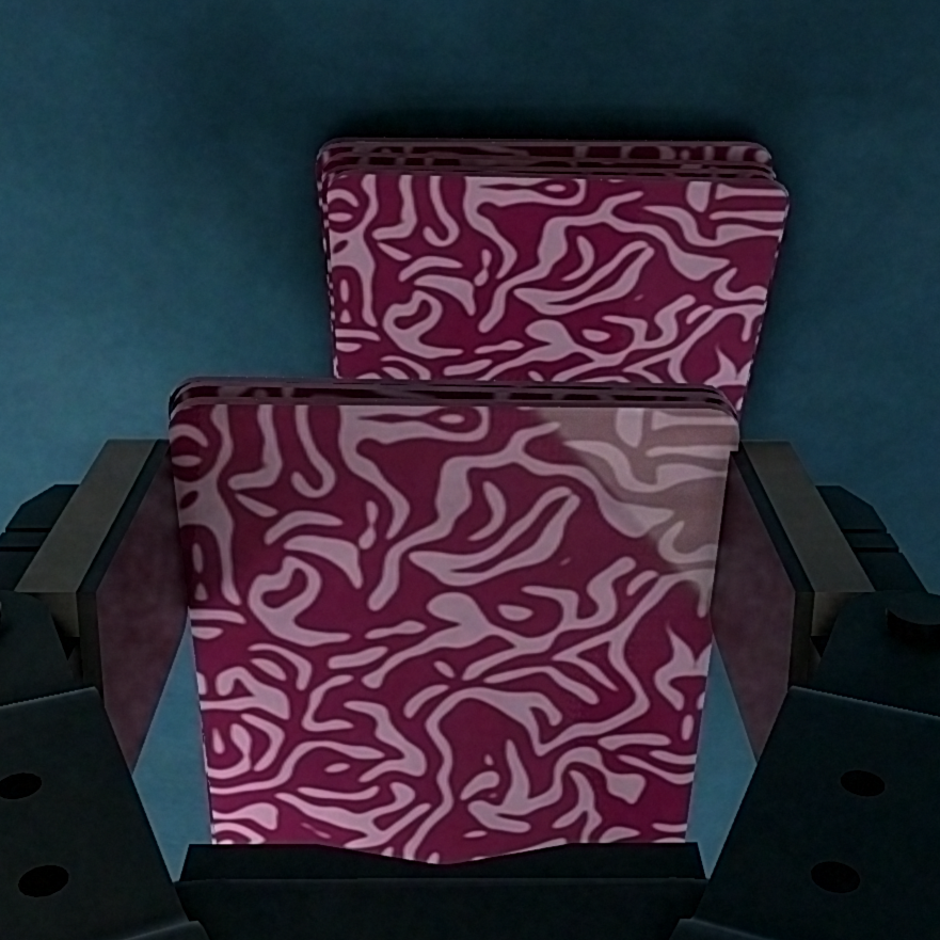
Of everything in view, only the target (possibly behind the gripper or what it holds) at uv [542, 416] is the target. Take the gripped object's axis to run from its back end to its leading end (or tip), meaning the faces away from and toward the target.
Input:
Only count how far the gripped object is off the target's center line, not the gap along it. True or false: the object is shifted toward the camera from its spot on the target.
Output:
True

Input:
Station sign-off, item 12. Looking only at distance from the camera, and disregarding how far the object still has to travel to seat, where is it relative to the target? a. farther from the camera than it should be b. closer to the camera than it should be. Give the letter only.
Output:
b

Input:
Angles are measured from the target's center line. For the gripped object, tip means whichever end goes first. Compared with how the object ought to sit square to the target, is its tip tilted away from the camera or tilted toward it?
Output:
Away from the camera

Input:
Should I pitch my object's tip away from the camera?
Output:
No.

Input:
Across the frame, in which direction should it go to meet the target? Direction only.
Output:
right

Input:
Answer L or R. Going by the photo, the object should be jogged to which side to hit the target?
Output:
R
